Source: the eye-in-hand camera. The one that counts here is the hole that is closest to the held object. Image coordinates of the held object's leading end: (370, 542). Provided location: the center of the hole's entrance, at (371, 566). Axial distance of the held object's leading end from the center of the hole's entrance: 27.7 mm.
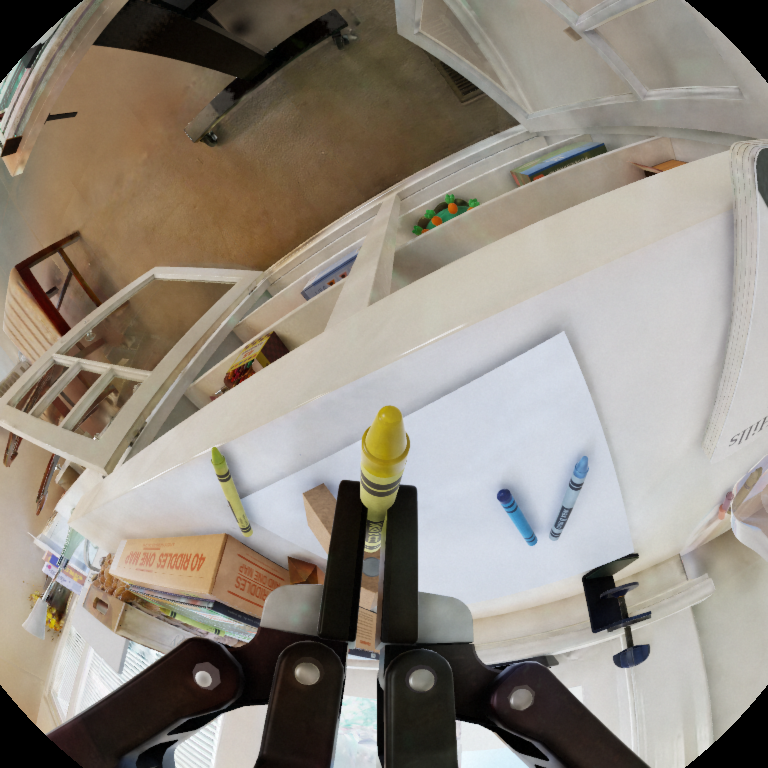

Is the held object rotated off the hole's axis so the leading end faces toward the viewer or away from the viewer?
Away
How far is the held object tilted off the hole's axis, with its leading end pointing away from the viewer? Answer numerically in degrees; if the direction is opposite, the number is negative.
+12.8
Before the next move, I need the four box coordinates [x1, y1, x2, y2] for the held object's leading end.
[359, 532, 381, 552]
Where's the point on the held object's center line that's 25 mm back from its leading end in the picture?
(372, 527)
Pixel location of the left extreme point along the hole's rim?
(362, 565)
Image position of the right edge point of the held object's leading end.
(380, 544)
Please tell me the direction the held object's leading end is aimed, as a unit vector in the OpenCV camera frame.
[-0.07, 0.62, 0.78]
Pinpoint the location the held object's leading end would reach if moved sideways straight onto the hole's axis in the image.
(376, 543)
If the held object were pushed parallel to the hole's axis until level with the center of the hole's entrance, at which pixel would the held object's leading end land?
(366, 566)
